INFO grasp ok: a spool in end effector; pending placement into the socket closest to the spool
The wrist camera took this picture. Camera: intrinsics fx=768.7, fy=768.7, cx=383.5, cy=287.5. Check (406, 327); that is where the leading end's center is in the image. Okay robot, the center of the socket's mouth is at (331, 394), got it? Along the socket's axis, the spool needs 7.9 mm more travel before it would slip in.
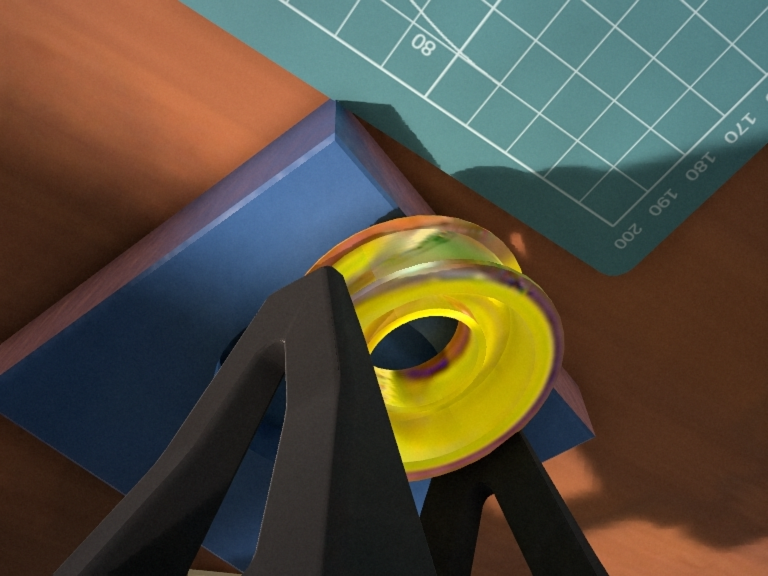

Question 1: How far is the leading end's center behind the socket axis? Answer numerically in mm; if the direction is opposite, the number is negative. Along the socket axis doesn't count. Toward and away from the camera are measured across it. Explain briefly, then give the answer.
Leading end at (406, 327), socket at (331, 394)
Gap along the axis ≈ 7.9 mm
Pushed straight in, it lands at (404, 301)
Its miss has a component of 90.9 px toward the viewer
Scale that way ≈ 3.64 px/mm
Offset = 90.9 / 3.64 = 25.0 mm
So: -25.0

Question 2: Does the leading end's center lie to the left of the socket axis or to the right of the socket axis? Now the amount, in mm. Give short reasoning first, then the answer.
Leading end at (406, 327), socket at (331, 394)
Gap along the axis ≈ 7.9 mm
Pushed straight in, it lands at (404, 301)
Its miss has a component of 74.8 px to the right
Scale that way ≈ 4.8 px/mm
Offset = 74.8 / 4.8 = 15.6 mm
So: right, 15.6 mm

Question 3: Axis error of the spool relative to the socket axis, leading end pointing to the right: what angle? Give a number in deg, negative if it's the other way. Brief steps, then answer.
Leading end at (406, 327)
10 mm back along its center line: (422, 360)
If it were straight, that would be at (409, 362)
The difference has a component of 12.7 px to the right
At about 5.54 px/mm, that's 12.7 / 5.54 = 2.3 mm
Its rear end leans asin(2.3 / 10) = 13° that way, so its leading end points to the left
So: -13

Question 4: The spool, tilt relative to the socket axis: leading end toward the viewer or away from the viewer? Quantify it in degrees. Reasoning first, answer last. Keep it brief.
Leading end at (406, 327)
10 mm back along its center line: (422, 360)
If it were straight, that would be at (409, 362)
The difference has a component of 0.3 px toward the viewer
At about 4.16 px/mm, that's 0.3 / 4.16 = 0.1 mm
Its rear end leans asin(0.1 / 10) = 1° that way, so its leading end points away from the viewer
So: away, 1 deg

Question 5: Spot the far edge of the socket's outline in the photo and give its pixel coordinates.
(336, 472)

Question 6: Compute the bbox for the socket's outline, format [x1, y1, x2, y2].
[213, 302, 447, 472]

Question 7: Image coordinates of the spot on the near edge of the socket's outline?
(325, 301)

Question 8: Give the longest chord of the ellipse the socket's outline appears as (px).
235 px

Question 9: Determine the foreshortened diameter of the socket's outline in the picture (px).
170 px

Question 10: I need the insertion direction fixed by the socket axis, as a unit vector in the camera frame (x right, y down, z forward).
[-0.04, -0.59, 0.81]

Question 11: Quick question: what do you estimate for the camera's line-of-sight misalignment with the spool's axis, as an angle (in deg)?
42 deg

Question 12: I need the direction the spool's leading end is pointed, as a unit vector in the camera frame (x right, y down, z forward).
[-0.26, -0.56, 0.78]

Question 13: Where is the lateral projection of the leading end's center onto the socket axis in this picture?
(330, 421)
